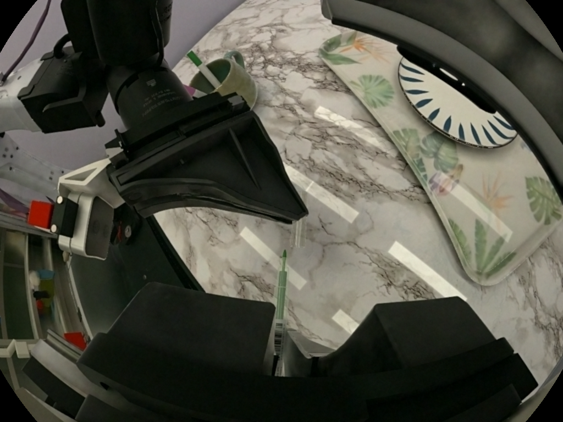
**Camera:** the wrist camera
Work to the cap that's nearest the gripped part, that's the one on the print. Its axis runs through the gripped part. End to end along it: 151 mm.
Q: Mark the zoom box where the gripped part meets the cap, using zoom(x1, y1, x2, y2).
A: zoom(230, 200, 330, 300)
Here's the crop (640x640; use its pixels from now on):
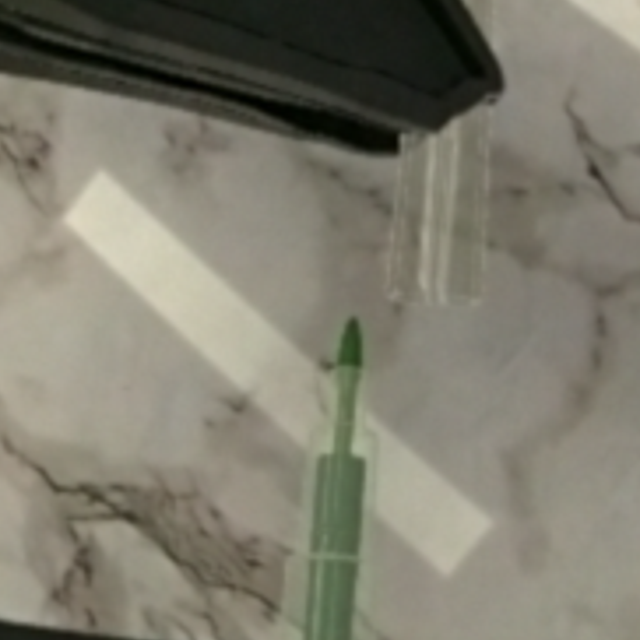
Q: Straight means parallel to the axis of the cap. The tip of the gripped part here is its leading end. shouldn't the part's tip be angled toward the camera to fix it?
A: yes
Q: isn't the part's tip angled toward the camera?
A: no
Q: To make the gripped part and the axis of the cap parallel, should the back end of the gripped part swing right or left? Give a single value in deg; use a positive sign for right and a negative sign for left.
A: -1
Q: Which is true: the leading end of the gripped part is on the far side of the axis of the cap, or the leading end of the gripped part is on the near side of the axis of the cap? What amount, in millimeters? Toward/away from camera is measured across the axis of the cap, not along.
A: Unclear from this view: somewhere between 2.0 mm to the near side and 9.0 mm to the far side. A closer look or another angle would help.
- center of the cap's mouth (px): (433, 299)
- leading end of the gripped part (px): (353, 316)
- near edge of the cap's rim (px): (435, 293)
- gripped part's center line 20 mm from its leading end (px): (339, 495)
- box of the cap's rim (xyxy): [395, 292, 472, 305]
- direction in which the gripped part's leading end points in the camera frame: [0.08, -0.88, 0.46]
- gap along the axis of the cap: 2.5 mm
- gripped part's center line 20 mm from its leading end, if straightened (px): (337, 498)
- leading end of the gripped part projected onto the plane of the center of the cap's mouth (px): (355, 293)
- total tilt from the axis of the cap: 10°
